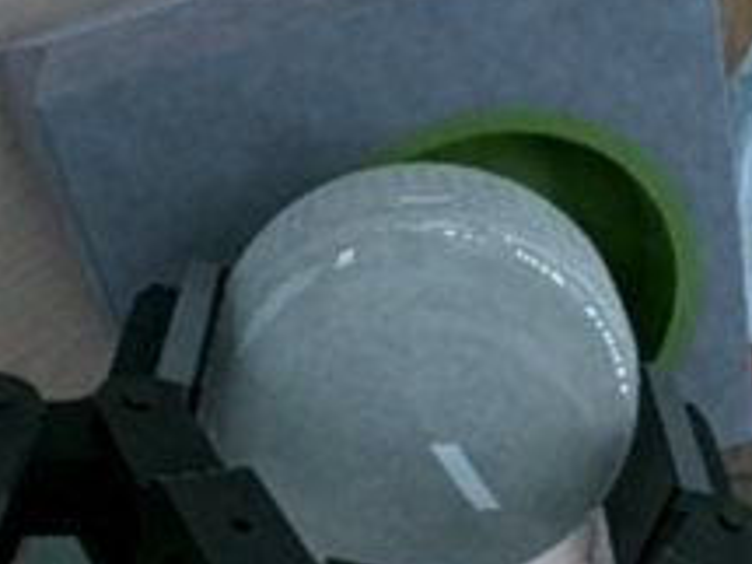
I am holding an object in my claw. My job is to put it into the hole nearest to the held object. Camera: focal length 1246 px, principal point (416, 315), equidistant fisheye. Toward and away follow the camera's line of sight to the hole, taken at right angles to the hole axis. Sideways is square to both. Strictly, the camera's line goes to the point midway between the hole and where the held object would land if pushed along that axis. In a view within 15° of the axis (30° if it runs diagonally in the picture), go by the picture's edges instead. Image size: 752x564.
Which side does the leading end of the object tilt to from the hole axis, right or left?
Right
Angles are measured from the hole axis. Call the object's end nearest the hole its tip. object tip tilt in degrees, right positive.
8.2
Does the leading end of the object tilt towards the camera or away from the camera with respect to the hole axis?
Away
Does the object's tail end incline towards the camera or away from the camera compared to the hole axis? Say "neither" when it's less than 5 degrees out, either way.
Towards
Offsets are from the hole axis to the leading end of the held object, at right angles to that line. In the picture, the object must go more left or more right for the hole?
More right
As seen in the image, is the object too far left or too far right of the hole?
Too far left
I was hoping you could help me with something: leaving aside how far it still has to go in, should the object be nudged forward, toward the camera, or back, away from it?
back
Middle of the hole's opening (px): (495, 315)
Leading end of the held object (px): (419, 355)
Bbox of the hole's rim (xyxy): [300, 131, 676, 474]
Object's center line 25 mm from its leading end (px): (425, 433)
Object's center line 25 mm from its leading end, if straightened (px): (453, 437)
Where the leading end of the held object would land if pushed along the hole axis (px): (397, 300)
